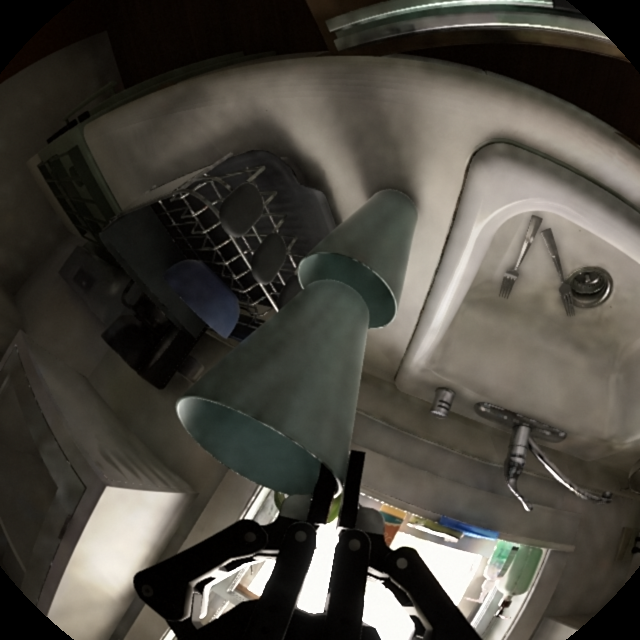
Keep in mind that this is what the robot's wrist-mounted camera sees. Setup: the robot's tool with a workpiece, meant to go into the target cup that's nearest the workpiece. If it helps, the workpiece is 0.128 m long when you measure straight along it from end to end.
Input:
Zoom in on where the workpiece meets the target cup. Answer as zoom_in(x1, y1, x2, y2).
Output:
zoom_in(140, 220, 460, 540)
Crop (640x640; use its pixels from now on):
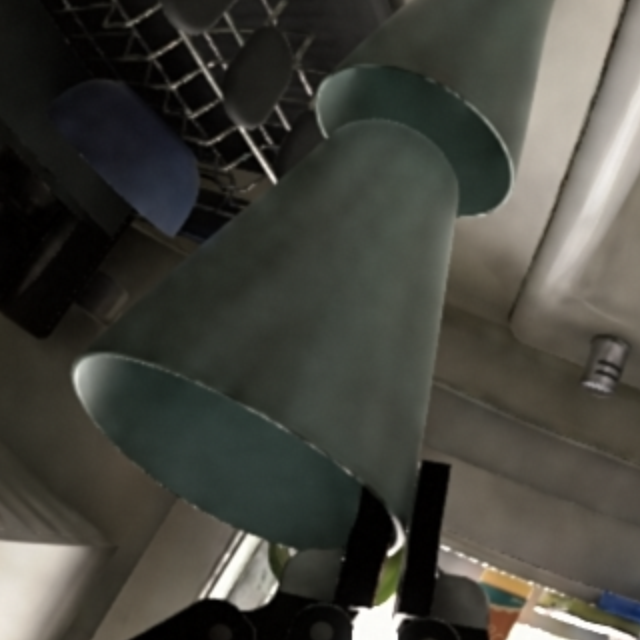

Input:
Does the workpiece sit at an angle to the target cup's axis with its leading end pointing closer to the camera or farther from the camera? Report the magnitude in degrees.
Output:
21.8 degrees farther

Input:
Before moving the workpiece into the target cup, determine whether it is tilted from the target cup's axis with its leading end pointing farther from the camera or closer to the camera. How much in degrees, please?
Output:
21.8 degrees farther

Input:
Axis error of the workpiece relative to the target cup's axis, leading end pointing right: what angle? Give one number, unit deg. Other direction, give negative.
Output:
-1.2
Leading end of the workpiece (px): [386, 181]
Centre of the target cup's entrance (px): [410, 148]
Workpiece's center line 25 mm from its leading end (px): [365, 220]
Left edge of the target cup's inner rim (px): [319, 95]
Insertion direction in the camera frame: [0.47, -0.76, 0.46]
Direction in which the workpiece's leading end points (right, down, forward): [0.34, -0.56, 0.75]
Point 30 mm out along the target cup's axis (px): [376, 205]
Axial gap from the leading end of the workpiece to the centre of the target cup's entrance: 19.3 mm
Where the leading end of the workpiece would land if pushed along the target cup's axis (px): [408, 146]
